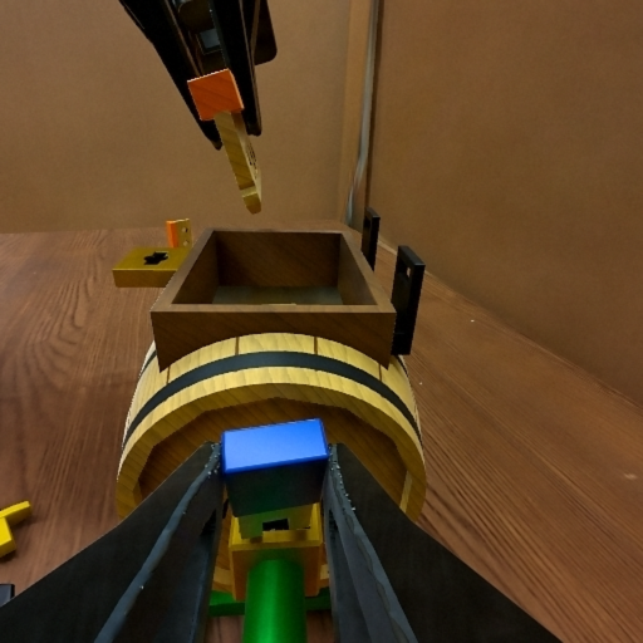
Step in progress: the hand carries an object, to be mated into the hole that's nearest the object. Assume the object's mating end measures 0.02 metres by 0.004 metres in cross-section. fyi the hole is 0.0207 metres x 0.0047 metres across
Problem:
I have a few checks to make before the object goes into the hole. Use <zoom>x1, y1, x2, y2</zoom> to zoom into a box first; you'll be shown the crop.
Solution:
<zoom>130, 330, 390, 590</zoom>
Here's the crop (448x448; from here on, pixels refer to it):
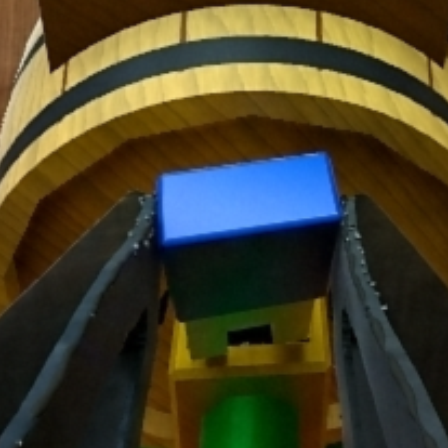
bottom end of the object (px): [249, 343]
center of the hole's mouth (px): [251, 329]
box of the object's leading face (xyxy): [193, 324, 305, 363]
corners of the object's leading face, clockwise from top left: [193, 344], [302, 324], [305, 342], [194, 363]
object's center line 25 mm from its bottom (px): [249, 283]
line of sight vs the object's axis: 19°
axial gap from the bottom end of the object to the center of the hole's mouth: 2.4 mm
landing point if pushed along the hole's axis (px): [249, 352]
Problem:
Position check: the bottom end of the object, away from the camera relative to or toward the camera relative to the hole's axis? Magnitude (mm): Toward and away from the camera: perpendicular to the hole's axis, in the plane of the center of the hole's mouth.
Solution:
4.5 mm toward
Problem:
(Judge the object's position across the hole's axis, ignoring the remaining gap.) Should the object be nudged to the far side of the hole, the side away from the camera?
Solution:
Yes
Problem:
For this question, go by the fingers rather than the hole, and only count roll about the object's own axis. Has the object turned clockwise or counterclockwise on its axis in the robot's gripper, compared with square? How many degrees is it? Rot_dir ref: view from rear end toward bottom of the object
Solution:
10° counterclockwise
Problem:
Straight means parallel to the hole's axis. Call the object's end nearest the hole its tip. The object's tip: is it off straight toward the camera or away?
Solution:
Away, by 17°.
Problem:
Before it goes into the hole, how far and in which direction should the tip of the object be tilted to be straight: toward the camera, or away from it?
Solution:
17° toward the camera
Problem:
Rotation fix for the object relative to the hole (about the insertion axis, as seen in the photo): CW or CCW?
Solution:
CW
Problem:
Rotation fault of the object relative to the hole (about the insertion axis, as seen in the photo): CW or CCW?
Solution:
CCW
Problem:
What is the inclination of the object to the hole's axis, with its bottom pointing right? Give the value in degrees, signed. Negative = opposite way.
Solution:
0
